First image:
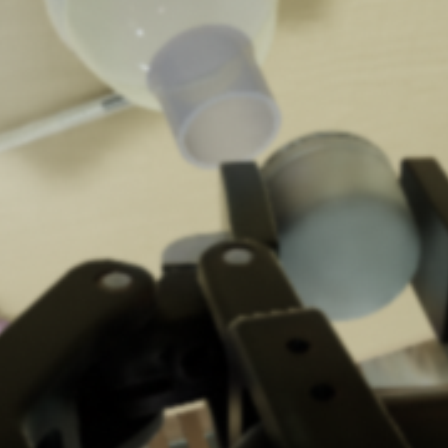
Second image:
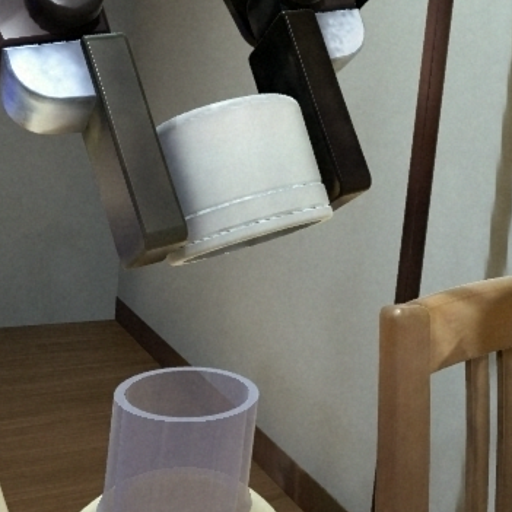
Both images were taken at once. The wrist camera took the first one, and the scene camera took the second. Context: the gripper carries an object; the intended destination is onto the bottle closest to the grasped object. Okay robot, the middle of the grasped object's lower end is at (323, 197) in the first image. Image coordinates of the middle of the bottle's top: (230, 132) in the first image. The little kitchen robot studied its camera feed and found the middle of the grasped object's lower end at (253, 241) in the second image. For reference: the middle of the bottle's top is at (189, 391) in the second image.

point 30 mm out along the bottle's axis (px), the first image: (275, 233)
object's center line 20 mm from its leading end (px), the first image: (340, 248)
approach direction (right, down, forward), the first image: [-0.31, -0.70, 0.65]
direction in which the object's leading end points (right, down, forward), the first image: [-0.07, -0.43, 0.90]
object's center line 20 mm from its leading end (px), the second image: (222, 139)
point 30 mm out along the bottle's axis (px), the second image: (201, 226)
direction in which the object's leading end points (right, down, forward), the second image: [0.30, 0.95, -0.03]
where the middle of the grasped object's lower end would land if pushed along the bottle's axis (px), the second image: (242, 376)
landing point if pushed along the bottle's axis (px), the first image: (279, 111)
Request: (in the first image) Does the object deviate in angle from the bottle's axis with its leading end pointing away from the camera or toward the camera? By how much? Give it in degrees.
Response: away, 25 degrees
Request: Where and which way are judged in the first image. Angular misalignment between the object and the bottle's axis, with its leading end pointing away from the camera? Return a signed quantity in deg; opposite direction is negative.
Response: 25
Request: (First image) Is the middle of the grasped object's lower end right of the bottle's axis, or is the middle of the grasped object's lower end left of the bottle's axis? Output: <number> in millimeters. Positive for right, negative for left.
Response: 12.1
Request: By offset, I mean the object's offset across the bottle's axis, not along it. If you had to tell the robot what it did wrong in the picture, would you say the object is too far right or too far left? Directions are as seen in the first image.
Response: I'd say it's too far right.
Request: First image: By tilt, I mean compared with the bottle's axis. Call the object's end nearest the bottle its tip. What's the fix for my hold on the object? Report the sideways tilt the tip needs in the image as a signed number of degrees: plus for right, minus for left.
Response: -5°
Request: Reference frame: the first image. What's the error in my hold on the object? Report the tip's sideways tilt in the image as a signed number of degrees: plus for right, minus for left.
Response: 5°
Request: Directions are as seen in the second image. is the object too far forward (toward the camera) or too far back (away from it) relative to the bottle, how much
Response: too far back, 7.7 mm
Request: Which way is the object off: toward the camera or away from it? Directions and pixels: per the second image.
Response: Away from the camera, 7.7 mm.
